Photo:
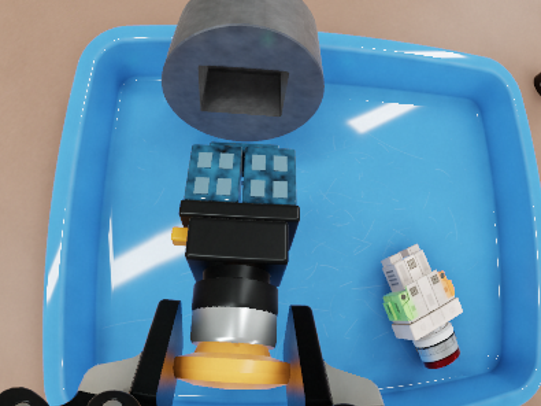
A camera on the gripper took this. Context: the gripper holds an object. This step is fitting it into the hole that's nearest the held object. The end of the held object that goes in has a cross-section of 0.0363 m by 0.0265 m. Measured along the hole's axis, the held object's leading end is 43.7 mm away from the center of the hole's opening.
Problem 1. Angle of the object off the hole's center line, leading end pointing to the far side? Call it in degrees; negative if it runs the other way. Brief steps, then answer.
If it were straight, the object would be seen about 54° from end-on
It's seen about 55° from end-on
Its tail end leans 55 - 54 = 1° to the far side, so its leading end points to the near side
Answer: -1
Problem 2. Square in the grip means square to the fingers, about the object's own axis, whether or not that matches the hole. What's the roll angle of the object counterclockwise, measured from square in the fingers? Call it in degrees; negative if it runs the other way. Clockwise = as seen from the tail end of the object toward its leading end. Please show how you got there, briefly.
Across its leading end, its midline runs from [211, 154] to [277, 157]
Square in the fingers, that would run from [211, 153] to [277, 157]
So it's rolled about 2° counterclockwise
Answer: +2
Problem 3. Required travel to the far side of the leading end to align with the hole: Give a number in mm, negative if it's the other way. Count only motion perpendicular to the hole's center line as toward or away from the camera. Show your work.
Leading end at [244, 155], hole at [242, 92]
Gap along the axis ≈ 43.7 mm
Pushed straight in, it lands at [249, 75]
Its miss has a component of 17.7 px to the near side
Scale that way ≈ 1.6 px/mm
Offset = 17.7 / 1.6 = 11.1 mm
Answer: +11.1
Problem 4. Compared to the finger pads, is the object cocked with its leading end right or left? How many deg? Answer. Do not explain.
0 degrees
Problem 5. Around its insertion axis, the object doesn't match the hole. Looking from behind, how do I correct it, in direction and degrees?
Clockwise by 2°
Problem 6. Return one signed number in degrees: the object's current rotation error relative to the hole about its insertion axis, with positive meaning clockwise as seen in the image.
-2
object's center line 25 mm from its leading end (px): [240, 217]
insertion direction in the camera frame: [0.03, -0.83, 0.56]
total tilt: 1 degree
